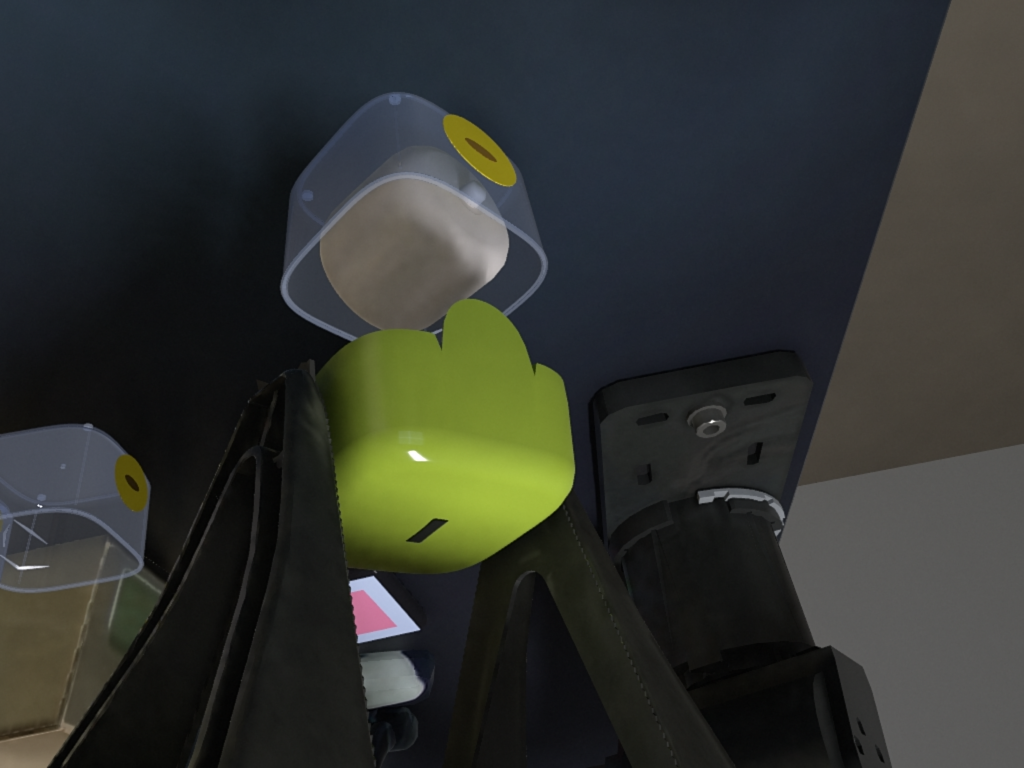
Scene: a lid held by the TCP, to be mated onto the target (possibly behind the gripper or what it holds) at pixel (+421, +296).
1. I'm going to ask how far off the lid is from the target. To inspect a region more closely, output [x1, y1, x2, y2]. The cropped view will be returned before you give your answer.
[170, 178, 760, 768]
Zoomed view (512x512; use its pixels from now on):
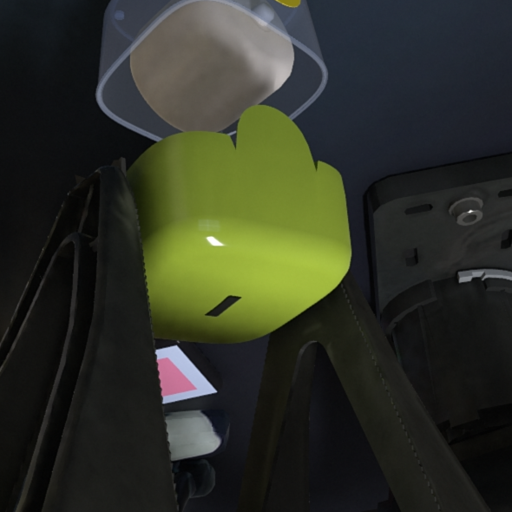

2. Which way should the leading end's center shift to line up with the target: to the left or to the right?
Right

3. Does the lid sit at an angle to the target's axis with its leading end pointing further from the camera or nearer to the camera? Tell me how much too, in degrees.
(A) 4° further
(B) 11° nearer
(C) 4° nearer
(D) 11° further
C

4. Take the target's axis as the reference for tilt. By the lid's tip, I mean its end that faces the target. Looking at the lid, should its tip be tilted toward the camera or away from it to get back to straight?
away

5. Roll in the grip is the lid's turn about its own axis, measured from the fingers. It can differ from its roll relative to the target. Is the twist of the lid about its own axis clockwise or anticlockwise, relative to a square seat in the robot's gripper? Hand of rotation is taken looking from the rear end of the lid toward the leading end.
Anticlockwise

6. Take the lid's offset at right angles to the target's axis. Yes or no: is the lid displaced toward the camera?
Yes

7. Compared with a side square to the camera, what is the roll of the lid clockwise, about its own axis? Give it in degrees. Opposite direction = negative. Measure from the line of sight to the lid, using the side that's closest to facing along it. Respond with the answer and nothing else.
+32
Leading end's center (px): (211, 169)
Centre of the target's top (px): (217, 102)
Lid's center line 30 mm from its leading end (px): (222, 302)
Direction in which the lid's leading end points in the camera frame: [-0.14, -0.83, 0.54]
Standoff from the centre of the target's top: 25.2 mm
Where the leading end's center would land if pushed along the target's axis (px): (203, 83)
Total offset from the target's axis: 7.2 mm
